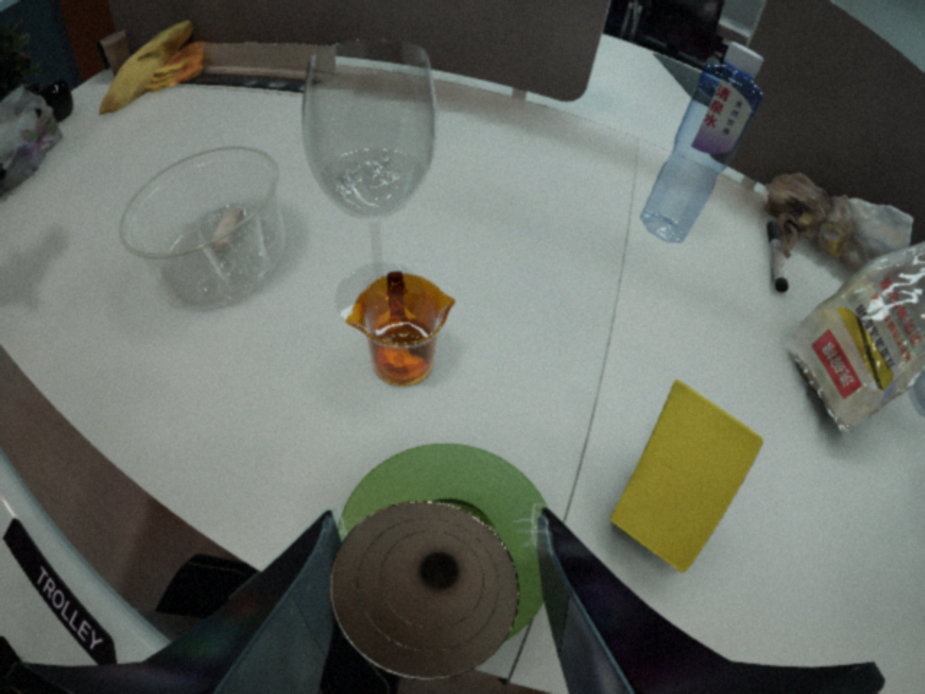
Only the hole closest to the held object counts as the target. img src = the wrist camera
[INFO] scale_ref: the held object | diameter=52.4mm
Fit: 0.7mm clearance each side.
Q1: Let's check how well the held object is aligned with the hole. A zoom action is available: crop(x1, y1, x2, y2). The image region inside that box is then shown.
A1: crop(350, 400, 630, 680)
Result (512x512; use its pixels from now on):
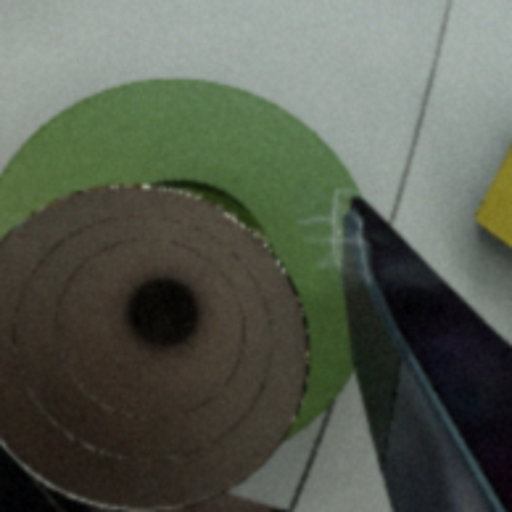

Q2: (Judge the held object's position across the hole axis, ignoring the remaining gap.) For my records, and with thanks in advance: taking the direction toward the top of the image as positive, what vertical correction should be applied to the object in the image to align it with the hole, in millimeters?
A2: +4.4 mm

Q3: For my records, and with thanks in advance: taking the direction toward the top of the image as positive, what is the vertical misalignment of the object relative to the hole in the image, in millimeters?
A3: -4.4 mm

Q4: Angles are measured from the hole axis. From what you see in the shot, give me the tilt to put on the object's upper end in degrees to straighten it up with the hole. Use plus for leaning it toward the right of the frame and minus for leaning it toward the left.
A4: 6.8°

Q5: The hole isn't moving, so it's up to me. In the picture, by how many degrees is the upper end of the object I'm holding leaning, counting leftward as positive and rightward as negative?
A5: 6.8°

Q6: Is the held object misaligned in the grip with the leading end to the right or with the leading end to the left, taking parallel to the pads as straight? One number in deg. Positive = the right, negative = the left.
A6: 0.2

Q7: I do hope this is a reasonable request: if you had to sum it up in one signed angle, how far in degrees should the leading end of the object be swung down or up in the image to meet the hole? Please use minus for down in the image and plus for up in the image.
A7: -10.3°

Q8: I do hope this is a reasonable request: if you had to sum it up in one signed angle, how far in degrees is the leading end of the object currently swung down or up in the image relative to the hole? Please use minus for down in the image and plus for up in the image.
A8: +10.3°

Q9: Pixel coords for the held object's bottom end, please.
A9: [184, 281]

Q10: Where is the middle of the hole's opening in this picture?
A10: [180, 268]

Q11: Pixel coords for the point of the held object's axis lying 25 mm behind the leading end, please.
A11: [178, 288]

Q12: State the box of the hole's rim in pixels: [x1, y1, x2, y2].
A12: [86, 179, 272, 359]

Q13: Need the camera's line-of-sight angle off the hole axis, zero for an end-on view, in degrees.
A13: 7.7

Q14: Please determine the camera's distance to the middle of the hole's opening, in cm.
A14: 23.3 cm

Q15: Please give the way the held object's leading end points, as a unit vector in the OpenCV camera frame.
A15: [0.02, 0.39, 0.92]

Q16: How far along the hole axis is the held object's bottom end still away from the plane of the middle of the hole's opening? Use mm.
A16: Unclear from nearly end-on: probably 0 to 17 mm. A side view would settle it.

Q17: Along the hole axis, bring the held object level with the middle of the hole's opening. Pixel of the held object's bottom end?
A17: [182, 283]
